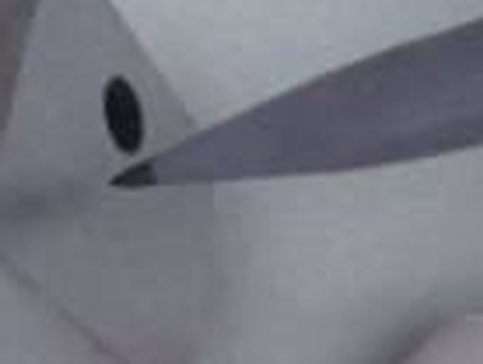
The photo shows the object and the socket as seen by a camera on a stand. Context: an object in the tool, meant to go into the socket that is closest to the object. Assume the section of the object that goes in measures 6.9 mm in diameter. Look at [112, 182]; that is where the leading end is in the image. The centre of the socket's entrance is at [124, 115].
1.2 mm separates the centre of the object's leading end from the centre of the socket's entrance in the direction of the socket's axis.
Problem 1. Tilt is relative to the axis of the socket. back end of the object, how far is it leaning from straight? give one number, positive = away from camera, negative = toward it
-5°
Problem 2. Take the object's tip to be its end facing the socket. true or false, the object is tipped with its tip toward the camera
false
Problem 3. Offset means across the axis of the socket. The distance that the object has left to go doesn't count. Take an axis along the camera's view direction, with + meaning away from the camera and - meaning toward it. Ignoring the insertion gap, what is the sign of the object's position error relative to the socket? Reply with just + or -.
-
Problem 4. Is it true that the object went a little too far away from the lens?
No
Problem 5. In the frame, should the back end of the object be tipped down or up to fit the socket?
down
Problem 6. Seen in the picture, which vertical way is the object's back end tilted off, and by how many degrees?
Up, 2°
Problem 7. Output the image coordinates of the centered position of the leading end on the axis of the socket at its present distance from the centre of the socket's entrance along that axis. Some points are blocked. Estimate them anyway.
[135, 112]
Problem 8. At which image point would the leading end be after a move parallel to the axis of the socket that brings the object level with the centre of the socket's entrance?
[100, 185]
